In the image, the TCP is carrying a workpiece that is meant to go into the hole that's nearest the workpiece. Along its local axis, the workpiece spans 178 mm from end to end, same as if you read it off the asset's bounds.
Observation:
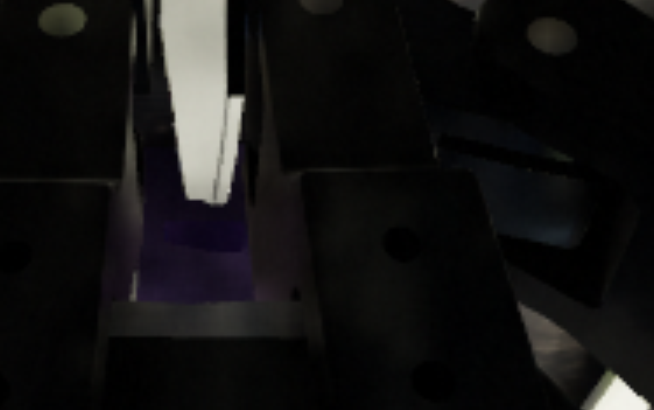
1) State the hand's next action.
Swing the workpiece's tail end 4 degrees closer to the camera, pivoting on its leading end. Then guide it straight in.

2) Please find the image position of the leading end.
[206, 197]

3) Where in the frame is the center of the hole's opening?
[203, 236]

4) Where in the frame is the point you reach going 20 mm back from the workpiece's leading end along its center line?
[206, 103]

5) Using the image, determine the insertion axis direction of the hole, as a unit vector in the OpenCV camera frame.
[0.05, 0.77, 0.64]

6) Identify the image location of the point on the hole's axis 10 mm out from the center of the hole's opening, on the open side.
[202, 197]

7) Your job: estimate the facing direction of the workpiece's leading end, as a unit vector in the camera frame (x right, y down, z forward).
[0.03, 0.81, 0.59]

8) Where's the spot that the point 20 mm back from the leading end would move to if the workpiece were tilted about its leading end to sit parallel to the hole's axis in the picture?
[205, 109]

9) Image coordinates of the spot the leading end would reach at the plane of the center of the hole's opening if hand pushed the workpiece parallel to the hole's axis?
[207, 234]
